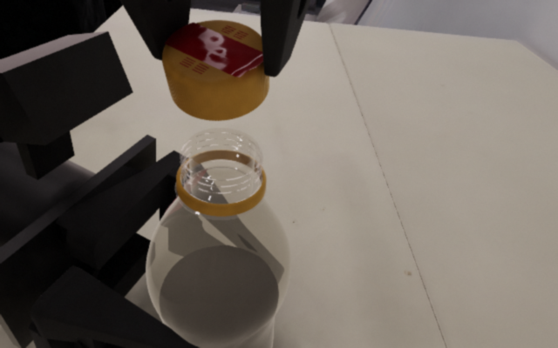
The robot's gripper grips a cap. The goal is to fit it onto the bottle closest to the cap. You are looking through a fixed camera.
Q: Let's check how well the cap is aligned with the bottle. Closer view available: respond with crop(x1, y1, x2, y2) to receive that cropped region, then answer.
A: crop(130, 50, 340, 260)
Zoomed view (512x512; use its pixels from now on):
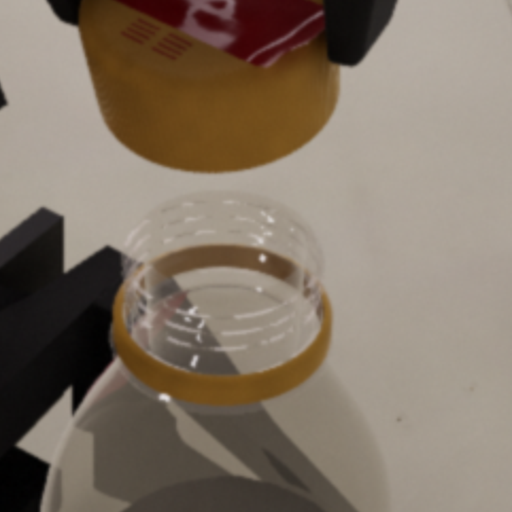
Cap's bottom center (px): (220, 85)
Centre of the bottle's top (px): (226, 239)
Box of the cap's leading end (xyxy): [98, 9, 339, 173]
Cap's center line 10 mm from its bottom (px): (210, 18)
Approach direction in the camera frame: [-0.10, 0.76, 0.64]
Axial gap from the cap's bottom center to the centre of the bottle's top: 20 mm
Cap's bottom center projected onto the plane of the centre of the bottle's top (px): (220, 216)

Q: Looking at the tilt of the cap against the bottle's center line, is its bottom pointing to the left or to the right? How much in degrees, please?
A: Right, 6°

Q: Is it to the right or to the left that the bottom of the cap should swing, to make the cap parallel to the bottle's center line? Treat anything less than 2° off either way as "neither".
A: Left

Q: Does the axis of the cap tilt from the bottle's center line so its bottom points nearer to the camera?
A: No

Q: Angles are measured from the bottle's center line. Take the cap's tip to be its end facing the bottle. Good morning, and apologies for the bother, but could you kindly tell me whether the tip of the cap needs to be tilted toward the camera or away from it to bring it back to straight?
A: Toward

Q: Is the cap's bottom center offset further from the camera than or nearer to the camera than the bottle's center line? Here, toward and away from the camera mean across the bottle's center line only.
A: Further

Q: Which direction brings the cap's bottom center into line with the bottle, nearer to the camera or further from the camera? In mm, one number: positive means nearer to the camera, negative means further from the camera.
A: 5
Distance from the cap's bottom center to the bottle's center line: 6 mm
